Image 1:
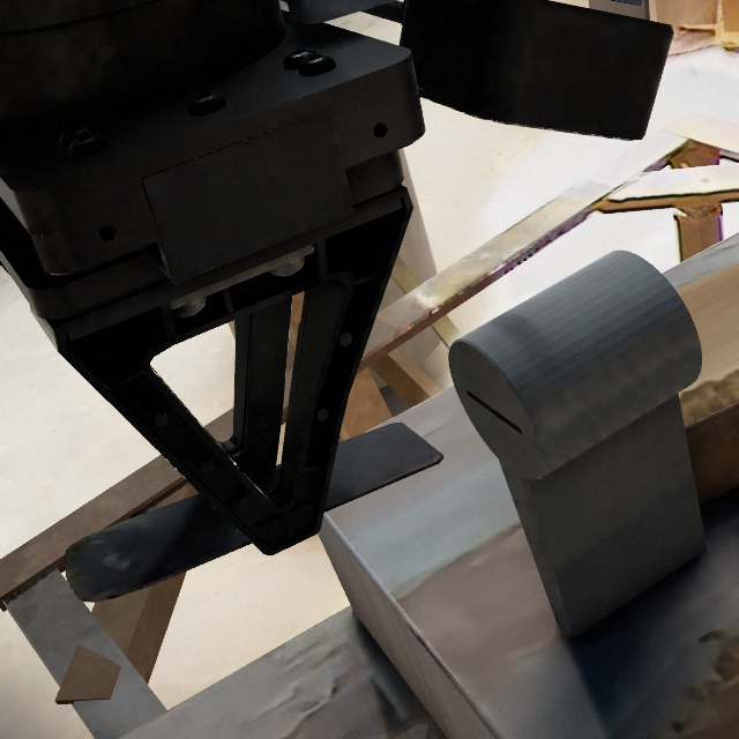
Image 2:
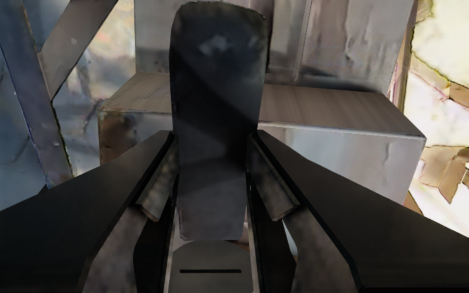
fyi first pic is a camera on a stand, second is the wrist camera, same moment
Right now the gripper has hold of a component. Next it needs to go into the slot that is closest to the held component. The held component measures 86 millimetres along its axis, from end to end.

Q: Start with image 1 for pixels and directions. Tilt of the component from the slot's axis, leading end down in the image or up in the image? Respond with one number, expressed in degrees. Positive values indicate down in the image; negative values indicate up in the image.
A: 8.3
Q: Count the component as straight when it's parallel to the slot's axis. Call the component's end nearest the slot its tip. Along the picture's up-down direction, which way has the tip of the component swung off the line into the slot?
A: Downward
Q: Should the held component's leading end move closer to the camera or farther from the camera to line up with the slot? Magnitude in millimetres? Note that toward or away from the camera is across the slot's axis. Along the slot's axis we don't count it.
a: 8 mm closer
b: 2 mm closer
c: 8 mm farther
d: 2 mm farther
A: d
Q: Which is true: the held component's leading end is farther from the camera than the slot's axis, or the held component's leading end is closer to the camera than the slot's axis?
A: closer
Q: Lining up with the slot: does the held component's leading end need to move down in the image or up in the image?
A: down
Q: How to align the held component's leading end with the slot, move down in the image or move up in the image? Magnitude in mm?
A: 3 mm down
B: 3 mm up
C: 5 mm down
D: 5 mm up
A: A
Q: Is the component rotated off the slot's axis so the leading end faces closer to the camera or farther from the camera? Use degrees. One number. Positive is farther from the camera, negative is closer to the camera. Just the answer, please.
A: 6.2
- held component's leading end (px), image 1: (423, 439)
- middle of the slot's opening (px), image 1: (493, 411)
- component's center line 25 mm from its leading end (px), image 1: (327, 477)
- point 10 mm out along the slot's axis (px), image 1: (458, 431)
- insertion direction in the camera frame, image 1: [0.84, -0.47, 0.26]
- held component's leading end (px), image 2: (210, 239)
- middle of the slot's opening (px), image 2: (210, 271)
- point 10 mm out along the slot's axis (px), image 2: (211, 251)
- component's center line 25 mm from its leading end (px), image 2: (212, 190)
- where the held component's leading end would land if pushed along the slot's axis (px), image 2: (209, 278)
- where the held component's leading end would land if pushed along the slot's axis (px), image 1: (490, 399)
